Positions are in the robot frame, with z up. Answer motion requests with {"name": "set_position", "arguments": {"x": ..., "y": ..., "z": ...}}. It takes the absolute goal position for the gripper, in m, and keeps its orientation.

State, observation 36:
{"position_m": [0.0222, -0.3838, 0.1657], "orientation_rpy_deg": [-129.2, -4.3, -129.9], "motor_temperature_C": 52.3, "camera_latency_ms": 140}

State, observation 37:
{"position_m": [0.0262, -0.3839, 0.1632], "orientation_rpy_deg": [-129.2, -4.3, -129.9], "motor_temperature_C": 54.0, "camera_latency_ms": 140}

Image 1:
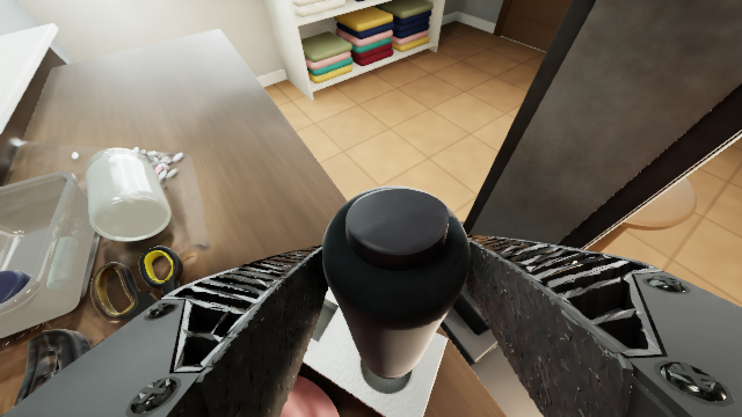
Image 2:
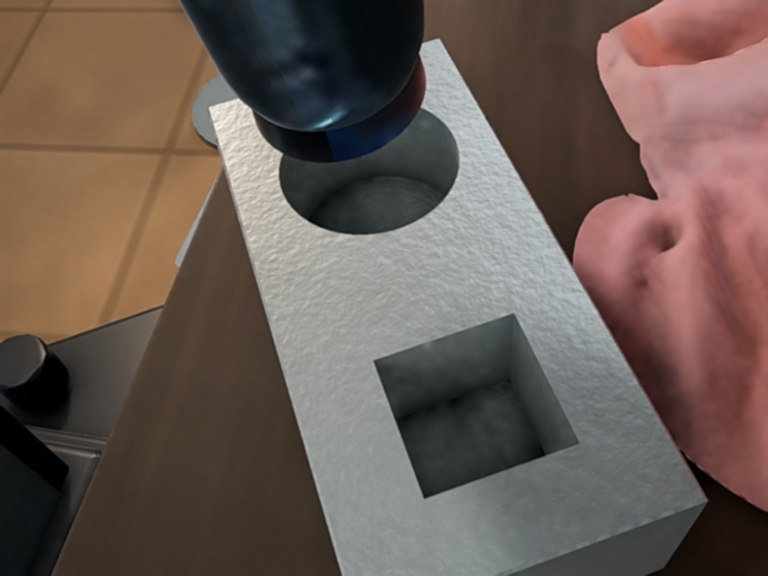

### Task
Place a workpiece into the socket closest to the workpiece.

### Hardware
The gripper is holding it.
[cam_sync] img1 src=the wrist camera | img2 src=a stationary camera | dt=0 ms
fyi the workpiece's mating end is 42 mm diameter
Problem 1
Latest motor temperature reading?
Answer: 54.0 C
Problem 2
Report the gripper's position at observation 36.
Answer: [0.0222, -0.3838, 0.1657]
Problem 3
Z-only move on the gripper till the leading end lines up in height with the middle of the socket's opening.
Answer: {"name": "set_position", "arguments": {"x": 0.0262, "y": -0.3839, "z": 0.1397}}
